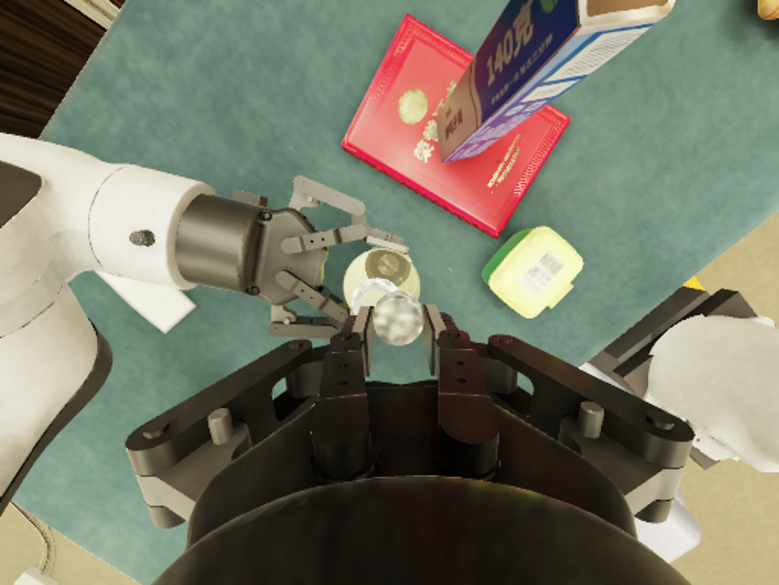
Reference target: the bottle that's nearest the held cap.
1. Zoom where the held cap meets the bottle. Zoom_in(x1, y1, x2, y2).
zoom_in(310, 240, 470, 400)
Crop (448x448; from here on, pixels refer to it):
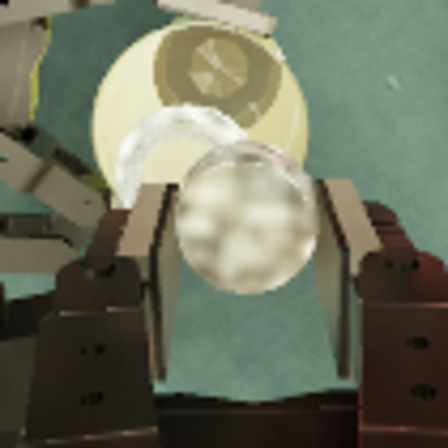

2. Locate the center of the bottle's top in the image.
(183,188)

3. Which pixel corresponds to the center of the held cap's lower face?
(246,208)

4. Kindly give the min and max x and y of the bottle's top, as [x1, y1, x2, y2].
[125, 130, 241, 244]

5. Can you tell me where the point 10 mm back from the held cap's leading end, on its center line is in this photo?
(246,222)

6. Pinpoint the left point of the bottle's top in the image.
(124,181)

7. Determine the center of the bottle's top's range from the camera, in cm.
17.3 cm

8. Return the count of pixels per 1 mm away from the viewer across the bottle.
4.6

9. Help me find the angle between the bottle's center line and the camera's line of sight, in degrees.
16

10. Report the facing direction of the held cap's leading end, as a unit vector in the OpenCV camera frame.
[0.02, -0.19, 0.98]

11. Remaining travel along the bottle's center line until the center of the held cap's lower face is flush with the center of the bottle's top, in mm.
Can't tell exactly from this far: about 0 to 14 mm. A closer look would settle it.

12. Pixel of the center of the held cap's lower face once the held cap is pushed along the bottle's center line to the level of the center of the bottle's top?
(245,196)

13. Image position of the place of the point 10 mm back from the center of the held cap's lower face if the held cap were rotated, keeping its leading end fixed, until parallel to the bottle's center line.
(246,224)

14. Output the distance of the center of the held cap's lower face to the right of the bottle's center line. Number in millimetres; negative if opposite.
13

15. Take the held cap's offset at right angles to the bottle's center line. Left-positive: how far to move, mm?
13 mm

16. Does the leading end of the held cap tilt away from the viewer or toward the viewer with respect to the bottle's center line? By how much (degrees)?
2° away
